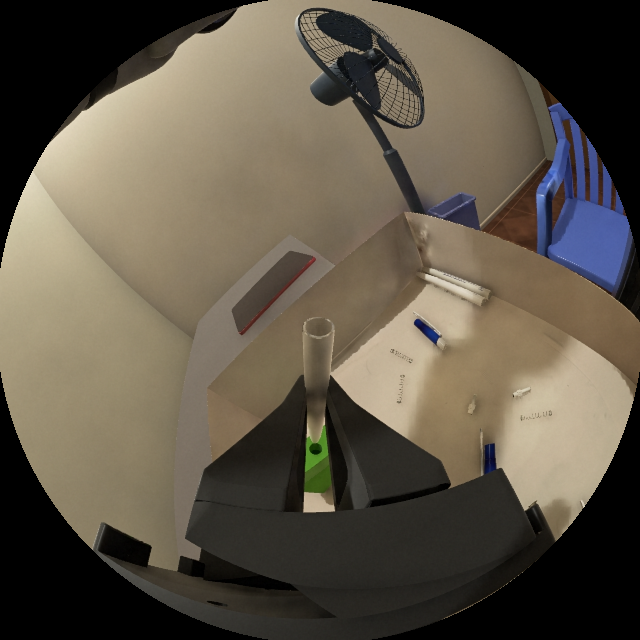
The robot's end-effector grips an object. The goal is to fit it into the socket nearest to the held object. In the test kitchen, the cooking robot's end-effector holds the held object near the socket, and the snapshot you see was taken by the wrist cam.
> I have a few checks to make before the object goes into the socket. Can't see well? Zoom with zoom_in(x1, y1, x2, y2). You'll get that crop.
zoom_in(260, 380, 360, 480)
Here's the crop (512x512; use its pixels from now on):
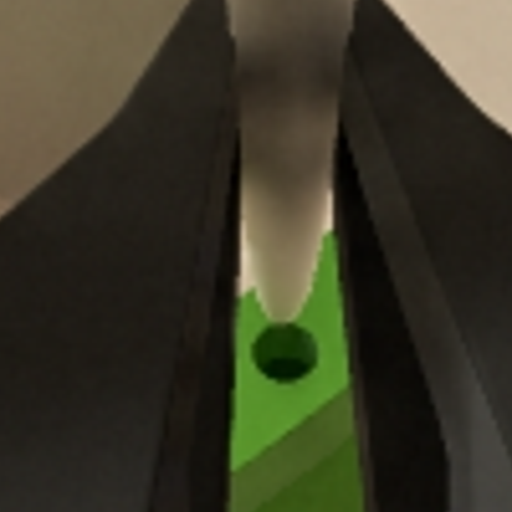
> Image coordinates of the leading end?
(281, 309)
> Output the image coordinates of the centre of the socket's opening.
(285, 352)
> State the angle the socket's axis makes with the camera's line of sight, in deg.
20 degrees
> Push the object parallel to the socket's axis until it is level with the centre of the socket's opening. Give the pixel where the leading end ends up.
(282, 341)
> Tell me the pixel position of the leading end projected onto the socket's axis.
(284, 321)
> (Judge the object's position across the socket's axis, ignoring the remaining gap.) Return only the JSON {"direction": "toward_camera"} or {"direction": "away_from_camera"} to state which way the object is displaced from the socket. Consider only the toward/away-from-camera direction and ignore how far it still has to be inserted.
{"direction": "away_from_camera"}
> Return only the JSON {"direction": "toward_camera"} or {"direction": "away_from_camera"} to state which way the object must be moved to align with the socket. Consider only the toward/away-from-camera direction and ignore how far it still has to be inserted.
{"direction": "toward_camera"}
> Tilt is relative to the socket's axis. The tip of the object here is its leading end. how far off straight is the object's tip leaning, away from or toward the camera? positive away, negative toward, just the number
+3°
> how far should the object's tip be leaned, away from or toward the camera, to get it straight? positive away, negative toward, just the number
-3°
